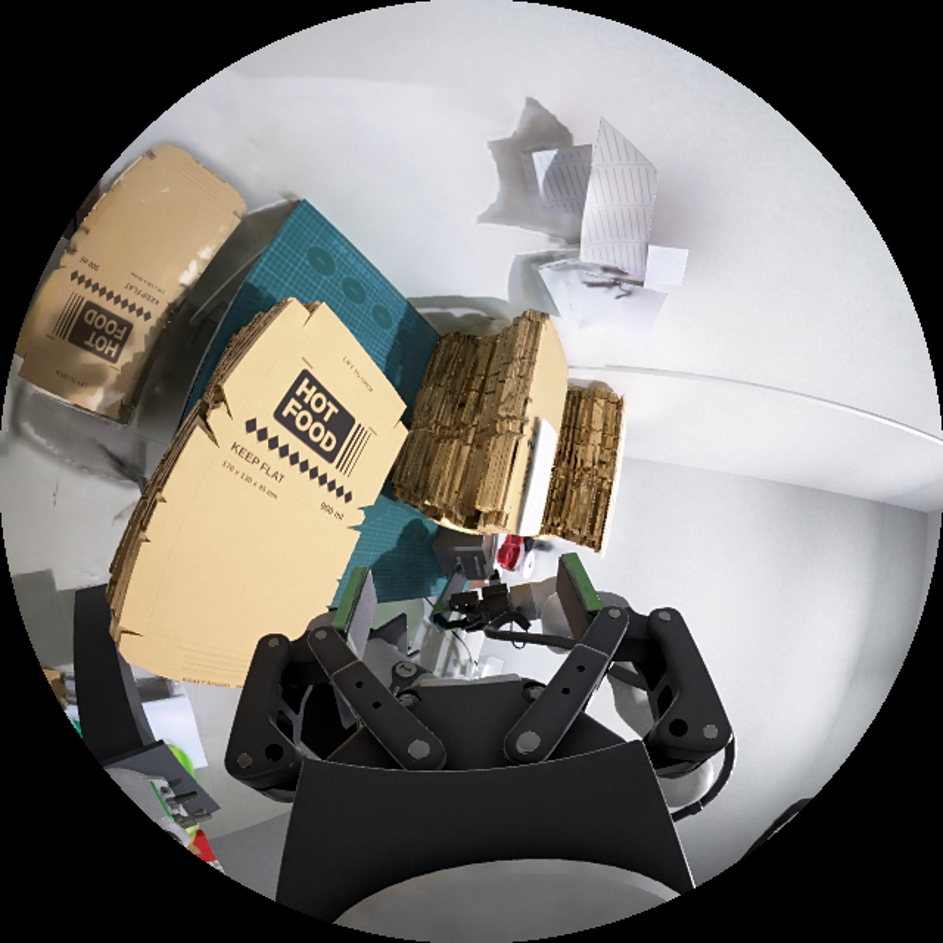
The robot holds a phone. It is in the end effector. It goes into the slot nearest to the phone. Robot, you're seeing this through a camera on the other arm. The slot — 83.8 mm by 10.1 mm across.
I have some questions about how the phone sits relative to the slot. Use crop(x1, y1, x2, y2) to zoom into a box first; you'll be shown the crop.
crop(350, 520, 500, 670)
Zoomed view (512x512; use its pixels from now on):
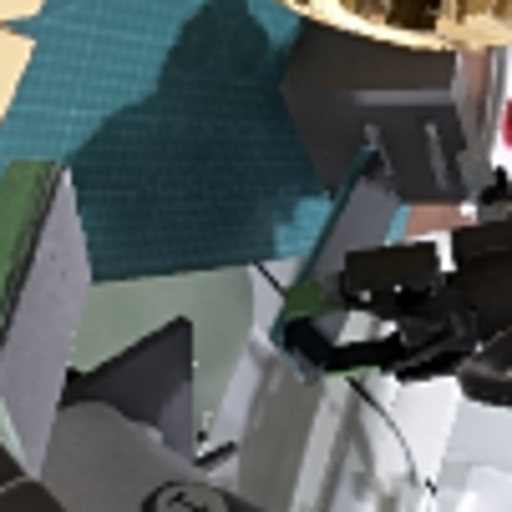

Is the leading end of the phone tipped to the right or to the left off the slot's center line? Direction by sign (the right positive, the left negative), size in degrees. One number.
+13

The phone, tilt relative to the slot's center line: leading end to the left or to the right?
Right

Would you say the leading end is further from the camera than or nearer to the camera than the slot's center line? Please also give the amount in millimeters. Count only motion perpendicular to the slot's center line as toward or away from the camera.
Can't tell exactly from this view: somewhere between 14.0 mm nearer and 14.0 mm further. I'd look again from closer, or from another side.

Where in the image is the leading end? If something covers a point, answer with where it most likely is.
(384, 171)

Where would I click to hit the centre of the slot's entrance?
(382, 157)

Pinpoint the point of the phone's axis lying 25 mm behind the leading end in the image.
(371, 198)

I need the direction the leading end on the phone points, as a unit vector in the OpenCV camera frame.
[0.36, -0.63, 0.69]

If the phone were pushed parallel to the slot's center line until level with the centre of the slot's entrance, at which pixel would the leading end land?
(386, 160)
